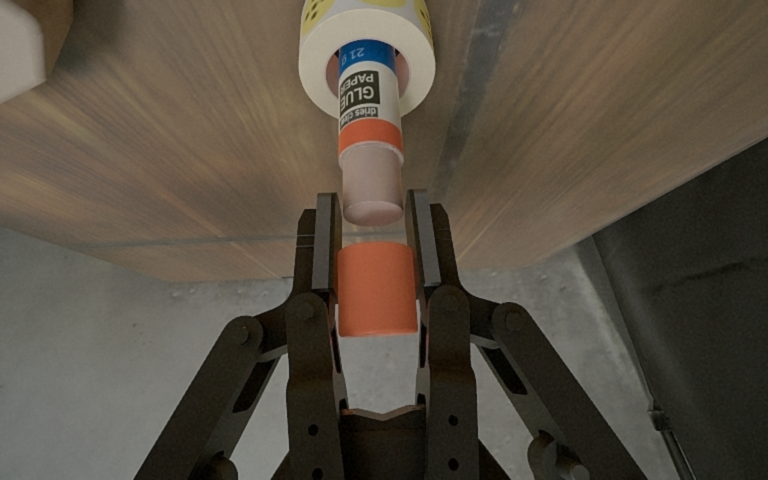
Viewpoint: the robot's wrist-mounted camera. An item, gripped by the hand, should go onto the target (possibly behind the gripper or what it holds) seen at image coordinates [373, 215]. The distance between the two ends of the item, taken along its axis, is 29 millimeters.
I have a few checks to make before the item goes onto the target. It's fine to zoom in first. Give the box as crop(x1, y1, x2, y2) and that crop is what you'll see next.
crop(250, 140, 510, 400)
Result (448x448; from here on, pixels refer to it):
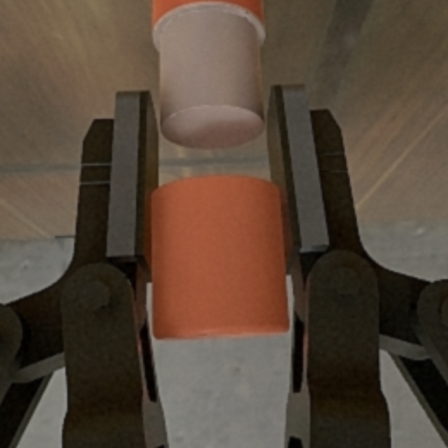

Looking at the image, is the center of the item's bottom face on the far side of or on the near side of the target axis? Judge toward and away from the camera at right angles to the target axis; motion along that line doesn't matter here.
near side

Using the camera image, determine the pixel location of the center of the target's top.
(212, 129)

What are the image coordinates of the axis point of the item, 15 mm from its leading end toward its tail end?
(218, 266)

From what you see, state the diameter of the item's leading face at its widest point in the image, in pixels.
128

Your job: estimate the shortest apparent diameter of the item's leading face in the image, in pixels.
37

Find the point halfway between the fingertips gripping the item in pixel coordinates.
(213, 133)

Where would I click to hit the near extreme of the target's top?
(211, 105)

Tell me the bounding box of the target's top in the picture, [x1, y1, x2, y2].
[159, 105, 265, 149]

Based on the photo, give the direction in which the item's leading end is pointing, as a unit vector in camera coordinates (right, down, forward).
[-0.05, -0.94, 0.32]

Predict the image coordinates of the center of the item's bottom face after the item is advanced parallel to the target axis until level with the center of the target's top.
(212, 124)

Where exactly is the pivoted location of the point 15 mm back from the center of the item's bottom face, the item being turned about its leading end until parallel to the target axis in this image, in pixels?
(218, 266)

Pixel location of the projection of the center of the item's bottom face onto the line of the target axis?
(215, 199)

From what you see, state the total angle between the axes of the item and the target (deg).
1
